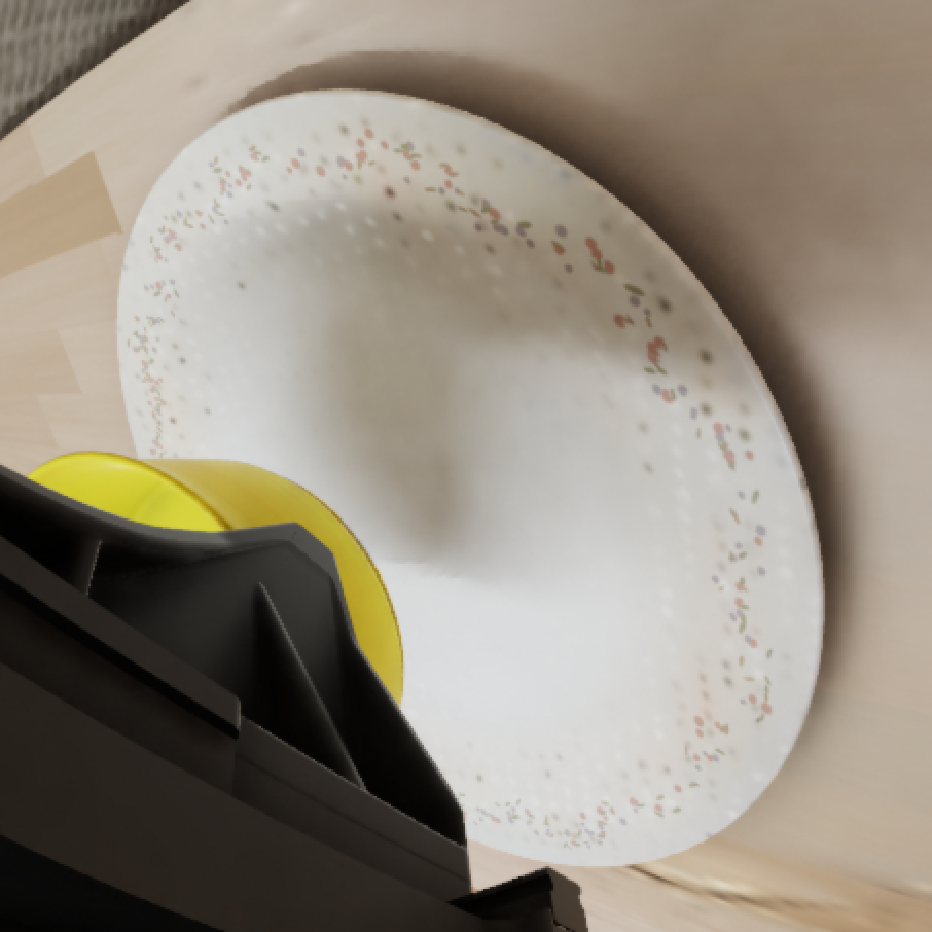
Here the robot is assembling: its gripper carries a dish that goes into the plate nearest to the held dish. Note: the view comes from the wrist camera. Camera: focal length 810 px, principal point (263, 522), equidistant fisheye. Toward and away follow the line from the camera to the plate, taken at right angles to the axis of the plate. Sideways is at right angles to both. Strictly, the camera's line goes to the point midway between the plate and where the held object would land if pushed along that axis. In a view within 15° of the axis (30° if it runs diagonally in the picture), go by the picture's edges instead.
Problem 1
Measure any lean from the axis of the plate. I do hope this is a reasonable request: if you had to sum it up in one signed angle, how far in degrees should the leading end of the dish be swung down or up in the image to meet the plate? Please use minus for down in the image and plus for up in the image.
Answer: +6°
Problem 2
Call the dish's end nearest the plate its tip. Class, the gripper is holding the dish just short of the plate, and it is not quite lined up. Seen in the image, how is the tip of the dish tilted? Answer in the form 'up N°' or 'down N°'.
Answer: down 6°
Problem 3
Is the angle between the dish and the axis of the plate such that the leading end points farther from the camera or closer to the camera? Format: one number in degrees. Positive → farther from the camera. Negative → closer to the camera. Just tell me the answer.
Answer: +21
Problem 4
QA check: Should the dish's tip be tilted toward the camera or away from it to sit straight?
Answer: The tip should be tilted 21° toward the camera.
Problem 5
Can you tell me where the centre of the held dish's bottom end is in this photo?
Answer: (251, 635)
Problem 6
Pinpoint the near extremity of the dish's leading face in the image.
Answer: (370, 554)
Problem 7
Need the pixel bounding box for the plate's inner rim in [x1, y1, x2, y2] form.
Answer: [134, 134, 789, 856]
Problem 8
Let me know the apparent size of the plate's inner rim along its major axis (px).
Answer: 812
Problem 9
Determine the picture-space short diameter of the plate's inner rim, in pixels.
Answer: 537
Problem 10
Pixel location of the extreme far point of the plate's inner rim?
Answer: (248, 651)
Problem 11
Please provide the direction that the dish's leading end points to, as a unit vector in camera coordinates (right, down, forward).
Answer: [0.61, -0.23, 0.76]
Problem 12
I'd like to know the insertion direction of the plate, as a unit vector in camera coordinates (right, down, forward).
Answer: [0.72, -0.48, 0.50]
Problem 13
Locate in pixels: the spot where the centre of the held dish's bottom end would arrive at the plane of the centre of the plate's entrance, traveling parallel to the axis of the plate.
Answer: (370, 546)
